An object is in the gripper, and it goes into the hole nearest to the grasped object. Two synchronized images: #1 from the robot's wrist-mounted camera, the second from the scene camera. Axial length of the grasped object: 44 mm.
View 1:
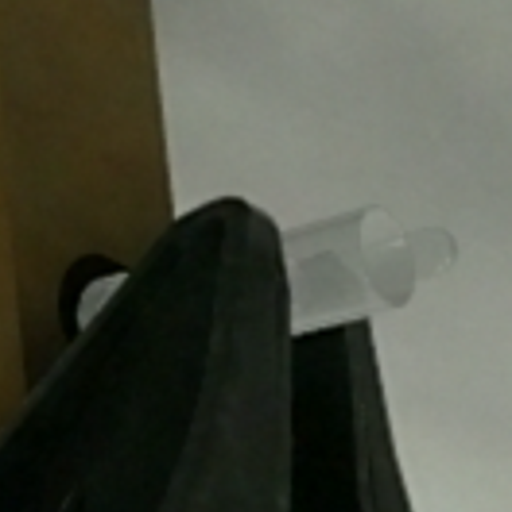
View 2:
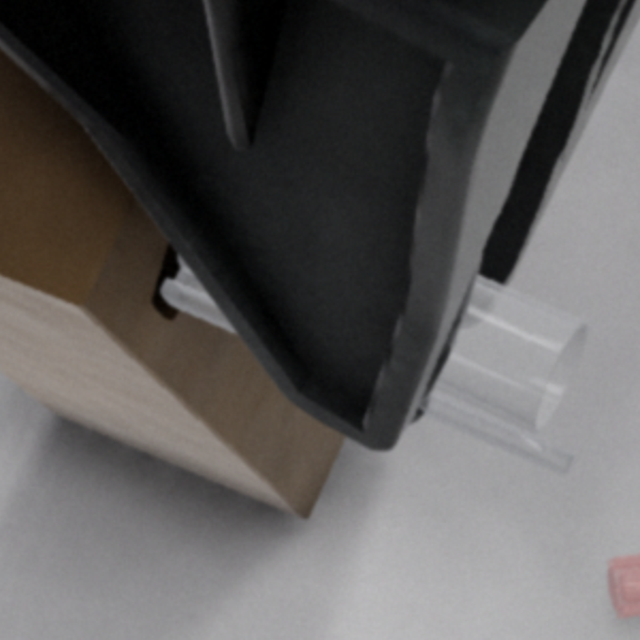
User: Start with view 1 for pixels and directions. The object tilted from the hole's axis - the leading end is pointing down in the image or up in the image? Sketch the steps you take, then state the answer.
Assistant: Leading end at (120, 324)
30 mm back along its center line: (321, 275)
If it were straight, that would be at (317, 294)
The difference has a component of 17.5 px up in the image
At about 8.77 px/mm, that's 17.5 / 8.77 = 2.0 mm
Its tail end leans asin(2.0 / 30) = 4° that way, so its leading end points down in the image
Final answer: down

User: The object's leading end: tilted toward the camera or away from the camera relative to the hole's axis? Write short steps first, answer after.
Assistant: Leading end at (120, 324)
30 mm back along its center line: (321, 275)
If it were straight, that would be at (317, 294)
The difference has a component of 8.3 px away from the camera
At about 5.12 px/mm, that's 8.3 / 5.12 = 1.6 mm
Its tail end leans asin(1.6 / 30) = 3° that way, so its leading end points toward the camera
Final answer: toward

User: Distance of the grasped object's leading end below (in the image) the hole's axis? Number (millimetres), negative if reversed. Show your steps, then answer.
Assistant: Leading end at (120, 324), hole at (112, 310)
Gap along the axis ≈ 0.8 mm
Pushed straight in, it lands at (115, 325)
Its miss has a component of 15.2 px down in the image
Scale that way ≈ 7.81 px/mm
Offset = 15.2 / 7.81 = 1.9 mm
Final answer: 1.9

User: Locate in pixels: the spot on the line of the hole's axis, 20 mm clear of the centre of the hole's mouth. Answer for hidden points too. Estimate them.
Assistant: (237, 291)

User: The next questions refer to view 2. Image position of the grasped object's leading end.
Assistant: (198, 233)

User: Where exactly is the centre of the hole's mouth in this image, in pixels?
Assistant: (198, 234)

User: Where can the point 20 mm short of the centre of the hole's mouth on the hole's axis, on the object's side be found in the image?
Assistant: (372, 299)

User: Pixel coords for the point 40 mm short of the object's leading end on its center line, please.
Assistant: (558, 395)

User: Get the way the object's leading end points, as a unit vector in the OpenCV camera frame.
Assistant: [-0.85, -0.40, 0.36]

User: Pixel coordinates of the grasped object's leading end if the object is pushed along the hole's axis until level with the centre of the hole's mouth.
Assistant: (191, 231)

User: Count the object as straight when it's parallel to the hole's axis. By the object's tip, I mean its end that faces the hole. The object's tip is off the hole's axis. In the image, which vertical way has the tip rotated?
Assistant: Up
